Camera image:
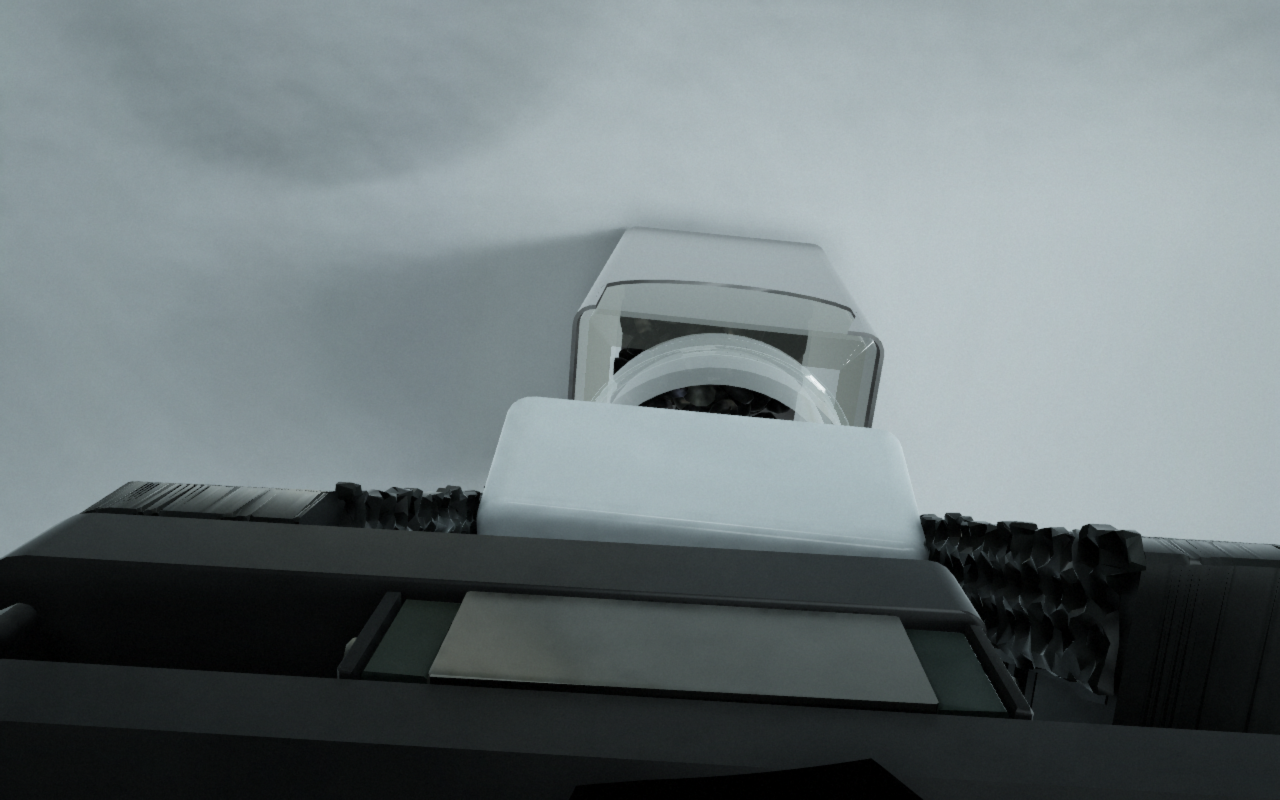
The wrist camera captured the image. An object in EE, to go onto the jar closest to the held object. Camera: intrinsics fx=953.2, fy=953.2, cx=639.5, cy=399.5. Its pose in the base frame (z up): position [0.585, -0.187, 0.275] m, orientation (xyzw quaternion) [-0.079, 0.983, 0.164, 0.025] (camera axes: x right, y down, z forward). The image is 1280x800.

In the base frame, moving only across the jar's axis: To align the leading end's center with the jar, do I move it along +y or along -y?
-y
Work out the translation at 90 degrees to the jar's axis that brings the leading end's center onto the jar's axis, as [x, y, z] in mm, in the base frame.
[-3.5, -3.6, 0.0]
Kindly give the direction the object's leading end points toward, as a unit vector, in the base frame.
[0.05, -0.28, -0.96]
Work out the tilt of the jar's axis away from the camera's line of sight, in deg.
25°
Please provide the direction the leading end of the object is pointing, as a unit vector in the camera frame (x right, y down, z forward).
[0.06, -0.58, 0.81]
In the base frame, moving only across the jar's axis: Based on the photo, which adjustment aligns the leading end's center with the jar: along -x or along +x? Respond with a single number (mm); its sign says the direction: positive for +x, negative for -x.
-4
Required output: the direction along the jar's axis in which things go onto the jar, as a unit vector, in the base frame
[0.00, 0.00, -1.00]
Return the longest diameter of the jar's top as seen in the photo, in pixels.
295 px
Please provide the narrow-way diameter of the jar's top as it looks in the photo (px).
263 px
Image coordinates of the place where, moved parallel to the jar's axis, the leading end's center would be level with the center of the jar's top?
(688, 523)
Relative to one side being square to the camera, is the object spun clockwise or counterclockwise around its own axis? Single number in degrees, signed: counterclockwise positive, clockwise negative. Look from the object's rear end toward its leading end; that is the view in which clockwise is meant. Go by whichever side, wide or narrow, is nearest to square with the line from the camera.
-4
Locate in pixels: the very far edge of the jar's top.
(706, 637)
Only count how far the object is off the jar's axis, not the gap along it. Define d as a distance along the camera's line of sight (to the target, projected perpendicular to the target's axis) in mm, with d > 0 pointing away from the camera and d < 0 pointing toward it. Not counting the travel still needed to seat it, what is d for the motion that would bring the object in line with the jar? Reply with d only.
-3
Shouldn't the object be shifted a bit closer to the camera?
Yes
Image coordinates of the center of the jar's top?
(711, 508)
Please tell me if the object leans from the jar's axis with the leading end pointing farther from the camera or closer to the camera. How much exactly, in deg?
Closer, 17°
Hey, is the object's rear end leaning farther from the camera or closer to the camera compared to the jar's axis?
Farther
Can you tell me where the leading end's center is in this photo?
(686, 556)
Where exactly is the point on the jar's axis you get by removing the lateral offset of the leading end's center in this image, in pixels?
(711, 540)
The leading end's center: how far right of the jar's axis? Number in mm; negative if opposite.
-4
